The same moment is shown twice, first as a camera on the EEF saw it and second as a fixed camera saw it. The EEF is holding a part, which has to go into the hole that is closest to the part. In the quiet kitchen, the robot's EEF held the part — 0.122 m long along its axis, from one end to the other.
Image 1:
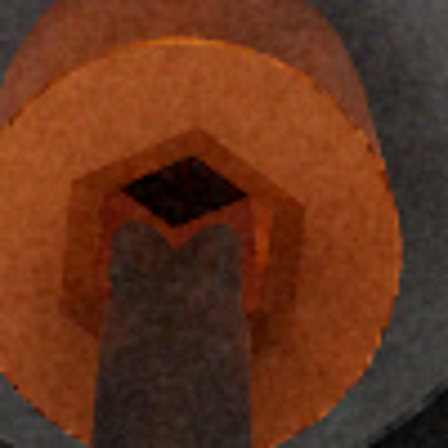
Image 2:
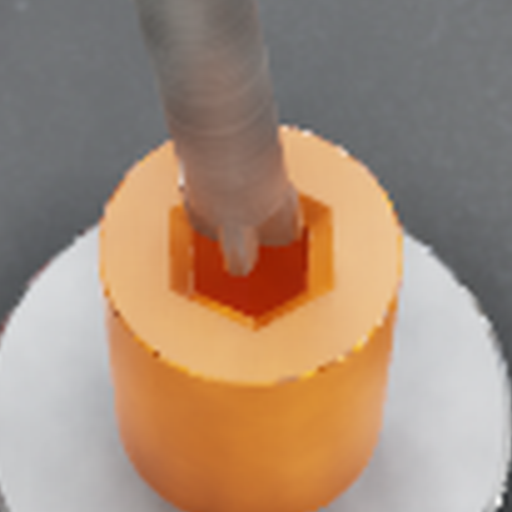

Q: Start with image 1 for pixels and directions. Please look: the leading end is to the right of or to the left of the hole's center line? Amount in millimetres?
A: 0.4 mm left
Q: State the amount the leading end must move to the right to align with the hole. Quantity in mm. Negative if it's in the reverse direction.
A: 0.4
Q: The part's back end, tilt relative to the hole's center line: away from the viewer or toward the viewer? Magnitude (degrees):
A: 7 degrees away
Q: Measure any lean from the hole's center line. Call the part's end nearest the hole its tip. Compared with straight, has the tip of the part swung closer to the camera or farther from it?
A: closer
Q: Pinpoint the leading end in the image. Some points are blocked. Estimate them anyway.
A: (176, 269)
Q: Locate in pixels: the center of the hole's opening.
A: (182, 260)
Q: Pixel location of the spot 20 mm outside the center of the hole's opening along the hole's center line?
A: (182, 354)
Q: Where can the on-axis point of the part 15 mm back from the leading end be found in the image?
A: (173, 371)
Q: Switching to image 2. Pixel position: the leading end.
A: (248, 235)
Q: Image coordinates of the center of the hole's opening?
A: (252, 248)
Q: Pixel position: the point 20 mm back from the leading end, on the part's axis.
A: (223, 124)
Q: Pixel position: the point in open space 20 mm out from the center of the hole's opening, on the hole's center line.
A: (253, 124)
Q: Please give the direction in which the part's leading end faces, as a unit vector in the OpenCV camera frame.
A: [-0.04, 0.38, 0.92]
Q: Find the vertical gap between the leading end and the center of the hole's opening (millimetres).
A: 1.9
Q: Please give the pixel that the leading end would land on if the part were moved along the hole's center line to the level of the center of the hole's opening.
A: (248, 246)
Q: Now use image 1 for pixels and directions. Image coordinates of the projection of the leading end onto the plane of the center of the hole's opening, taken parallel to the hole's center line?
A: (176, 261)
